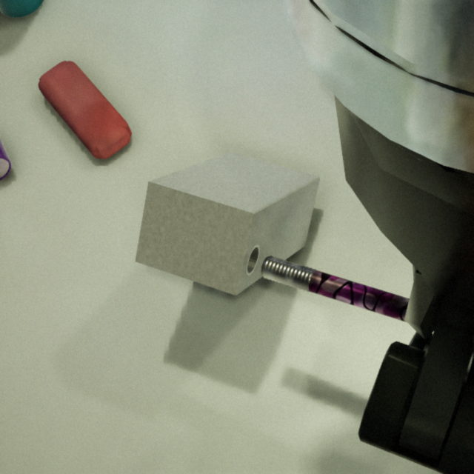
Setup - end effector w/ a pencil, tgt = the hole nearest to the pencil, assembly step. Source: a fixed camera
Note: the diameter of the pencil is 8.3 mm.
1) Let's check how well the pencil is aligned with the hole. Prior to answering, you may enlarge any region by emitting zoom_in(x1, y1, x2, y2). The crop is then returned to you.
zoom_in(230, 200, 360, 330)
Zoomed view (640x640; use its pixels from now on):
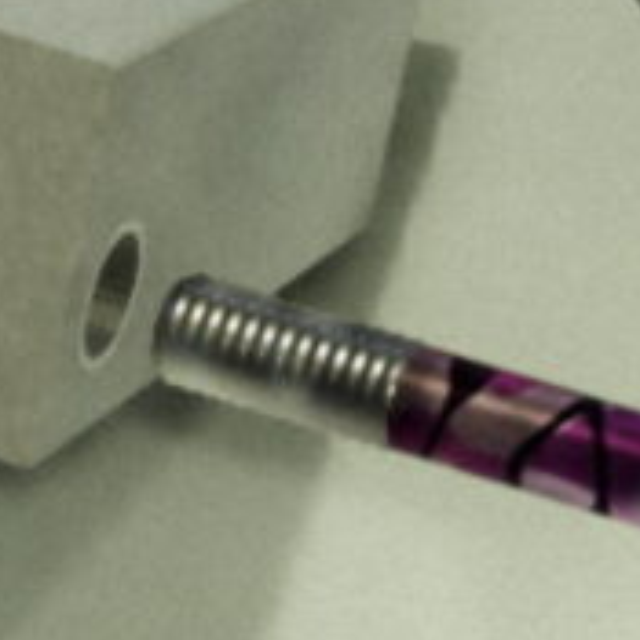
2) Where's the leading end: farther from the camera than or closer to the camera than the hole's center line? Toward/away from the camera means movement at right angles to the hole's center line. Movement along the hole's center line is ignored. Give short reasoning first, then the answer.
Leading end at (173, 325), hole at (112, 295)
Gap along the axis ≈ 6.6 mm
Pushed straight in, it lands at (90, 298)
Its miss has a component of 20.1 px closer to the camera
Scale that way ≈ 4.0 px/mm
Offset = 20.1 / 4.0 = 5.0 mm
So: Closer
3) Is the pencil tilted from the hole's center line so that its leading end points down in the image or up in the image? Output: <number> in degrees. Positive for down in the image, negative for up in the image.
0
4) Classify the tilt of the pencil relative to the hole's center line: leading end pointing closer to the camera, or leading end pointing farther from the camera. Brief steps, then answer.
If it were straight, the pencil would be seen about 74° from end-on
It's seen about 69° from end-on
Its back end leans 74 - 69 = 5° closer to the camera, so its leading end points farther from the camera
So: Farther
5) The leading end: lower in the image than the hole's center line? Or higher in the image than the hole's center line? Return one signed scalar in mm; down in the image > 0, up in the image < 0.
0.7
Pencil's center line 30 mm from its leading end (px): (559, 444)
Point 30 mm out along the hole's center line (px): (495, 417)
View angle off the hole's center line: 73 degrees
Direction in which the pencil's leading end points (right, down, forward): [-0.88, -0.27, 0.39]
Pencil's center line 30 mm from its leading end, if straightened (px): (565, 450)
